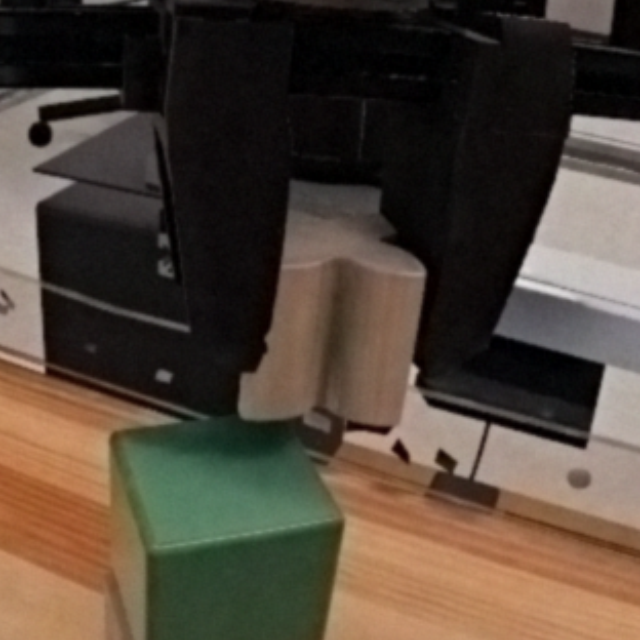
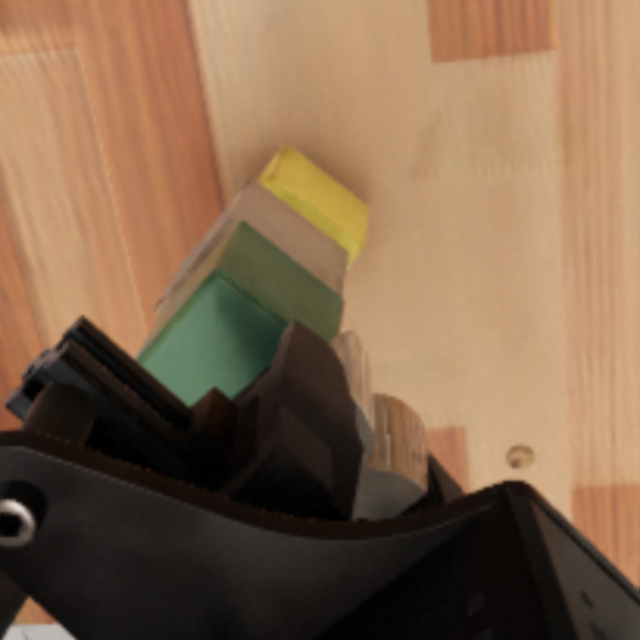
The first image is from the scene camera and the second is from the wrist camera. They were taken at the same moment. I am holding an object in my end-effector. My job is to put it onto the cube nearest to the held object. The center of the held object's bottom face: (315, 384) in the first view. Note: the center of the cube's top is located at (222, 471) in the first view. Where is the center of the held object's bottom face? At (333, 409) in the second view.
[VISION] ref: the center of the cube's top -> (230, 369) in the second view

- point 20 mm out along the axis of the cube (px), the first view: (228, 353)
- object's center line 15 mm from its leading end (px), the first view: (326, 295)
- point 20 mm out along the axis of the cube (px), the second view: (209, 426)
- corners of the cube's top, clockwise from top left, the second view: (215, 267), (340, 362), (244, 462), (123, 376)
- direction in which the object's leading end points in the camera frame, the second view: [-0.02, -0.38, 0.92]
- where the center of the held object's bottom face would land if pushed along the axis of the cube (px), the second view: (336, 391)
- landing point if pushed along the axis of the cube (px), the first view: (311, 419)
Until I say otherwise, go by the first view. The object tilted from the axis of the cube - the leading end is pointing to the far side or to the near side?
near side
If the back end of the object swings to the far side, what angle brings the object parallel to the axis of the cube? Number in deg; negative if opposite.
-3
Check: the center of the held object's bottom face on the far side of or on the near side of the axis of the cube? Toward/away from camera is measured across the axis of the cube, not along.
far side
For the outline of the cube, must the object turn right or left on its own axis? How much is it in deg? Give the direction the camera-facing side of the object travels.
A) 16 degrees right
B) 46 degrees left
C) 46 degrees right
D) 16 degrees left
A
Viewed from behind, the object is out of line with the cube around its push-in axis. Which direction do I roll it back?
Counterclockwise
